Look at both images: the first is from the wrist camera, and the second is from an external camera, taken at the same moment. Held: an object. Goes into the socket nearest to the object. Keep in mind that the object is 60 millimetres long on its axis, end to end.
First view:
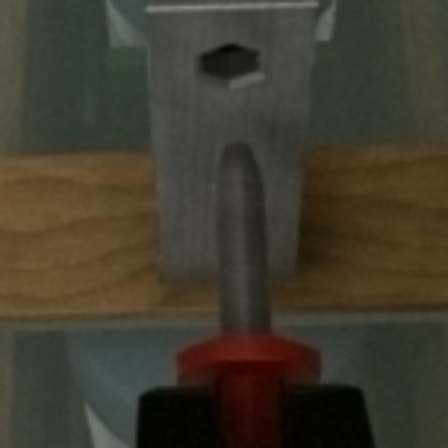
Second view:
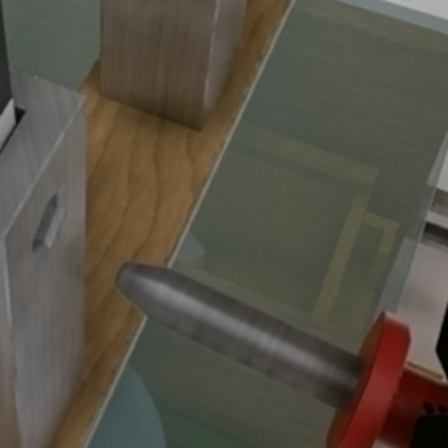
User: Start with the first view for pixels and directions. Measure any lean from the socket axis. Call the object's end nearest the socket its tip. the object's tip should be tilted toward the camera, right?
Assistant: no

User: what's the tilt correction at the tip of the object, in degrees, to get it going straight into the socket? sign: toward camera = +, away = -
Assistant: -5°

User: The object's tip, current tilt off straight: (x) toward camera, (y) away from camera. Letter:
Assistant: x

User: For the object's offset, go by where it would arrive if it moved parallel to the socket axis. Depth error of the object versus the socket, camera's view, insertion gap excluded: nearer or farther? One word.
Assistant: farther
